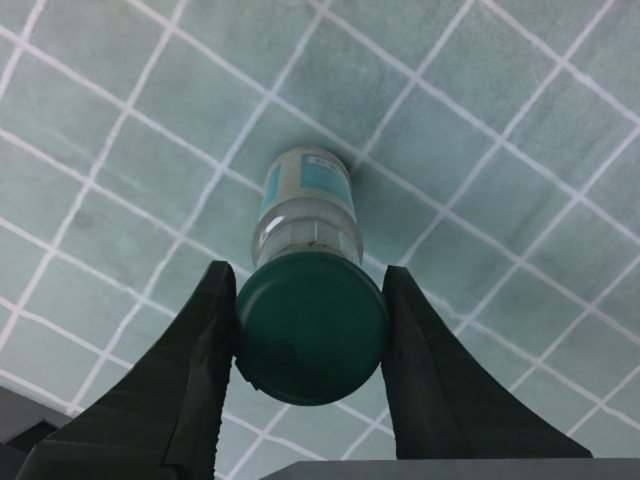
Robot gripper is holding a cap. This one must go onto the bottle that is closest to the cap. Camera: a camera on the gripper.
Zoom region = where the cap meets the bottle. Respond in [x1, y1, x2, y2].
[210, 220, 470, 480]
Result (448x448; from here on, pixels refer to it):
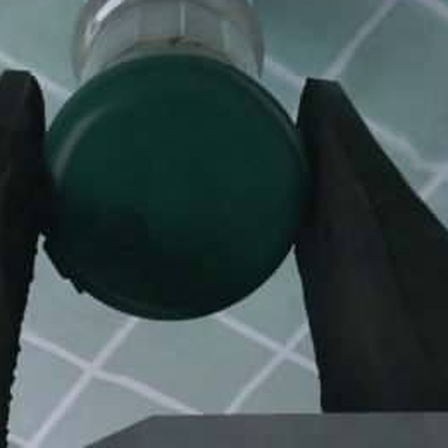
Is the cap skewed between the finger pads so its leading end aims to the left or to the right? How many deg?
right, 1.3°
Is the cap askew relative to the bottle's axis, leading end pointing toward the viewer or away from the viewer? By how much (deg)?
away, 14.3°
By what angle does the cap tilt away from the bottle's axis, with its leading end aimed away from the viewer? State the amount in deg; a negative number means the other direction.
14.3
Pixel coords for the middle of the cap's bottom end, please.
(168, 150)
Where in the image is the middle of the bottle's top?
(169, 115)
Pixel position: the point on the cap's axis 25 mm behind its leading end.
(168, 202)
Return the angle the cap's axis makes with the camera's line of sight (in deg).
15.4°
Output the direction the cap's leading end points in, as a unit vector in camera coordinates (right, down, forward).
[-0.02, -0.15, 0.99]
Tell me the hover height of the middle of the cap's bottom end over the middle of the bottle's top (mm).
11.8 mm
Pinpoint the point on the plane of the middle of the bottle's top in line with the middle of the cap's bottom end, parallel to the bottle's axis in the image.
(168, 115)
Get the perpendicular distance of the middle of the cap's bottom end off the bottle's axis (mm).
0.2 mm
